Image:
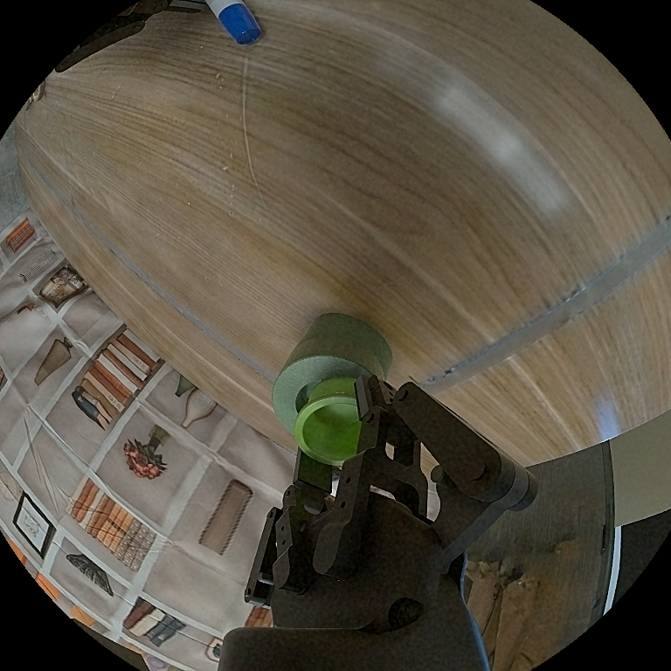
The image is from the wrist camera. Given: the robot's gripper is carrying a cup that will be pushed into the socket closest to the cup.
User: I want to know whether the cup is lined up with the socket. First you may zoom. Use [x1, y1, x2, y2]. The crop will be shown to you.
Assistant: [270, 320, 430, 480]
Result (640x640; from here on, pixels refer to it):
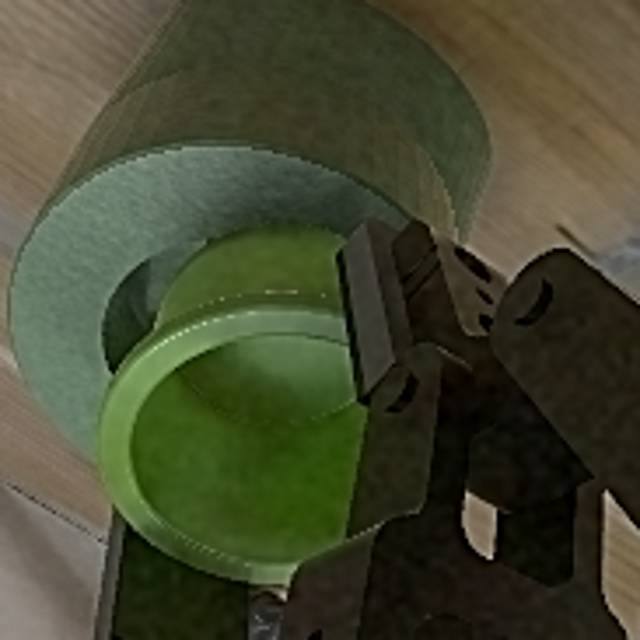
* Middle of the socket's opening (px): [232, 352]
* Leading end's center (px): [280, 327]
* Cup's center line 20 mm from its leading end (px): [280, 398]
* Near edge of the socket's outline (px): [249, 241]
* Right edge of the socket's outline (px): [364, 372]
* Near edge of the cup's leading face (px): [298, 221]
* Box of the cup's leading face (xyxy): [160, 221, 401, 422]
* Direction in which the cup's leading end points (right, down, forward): [0.01, -0.32, 0.95]
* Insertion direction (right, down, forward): [0.09, -0.37, 0.92]
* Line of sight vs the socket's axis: 38.2°
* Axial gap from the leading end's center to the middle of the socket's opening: 4.8 mm
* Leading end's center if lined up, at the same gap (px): [229, 369]
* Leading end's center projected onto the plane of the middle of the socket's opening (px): [282, 311]
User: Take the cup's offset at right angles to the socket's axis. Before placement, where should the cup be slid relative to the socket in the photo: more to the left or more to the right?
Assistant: It should be slid more to the left.
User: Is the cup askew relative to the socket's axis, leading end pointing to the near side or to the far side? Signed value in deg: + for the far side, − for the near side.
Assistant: +4.1
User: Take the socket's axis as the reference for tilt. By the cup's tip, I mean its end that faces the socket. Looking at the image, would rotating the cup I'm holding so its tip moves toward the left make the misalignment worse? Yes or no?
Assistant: Yes
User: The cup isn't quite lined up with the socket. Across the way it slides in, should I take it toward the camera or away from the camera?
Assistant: away
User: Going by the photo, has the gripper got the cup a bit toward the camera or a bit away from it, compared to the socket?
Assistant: A bit toward the camera, 10.6 mm.
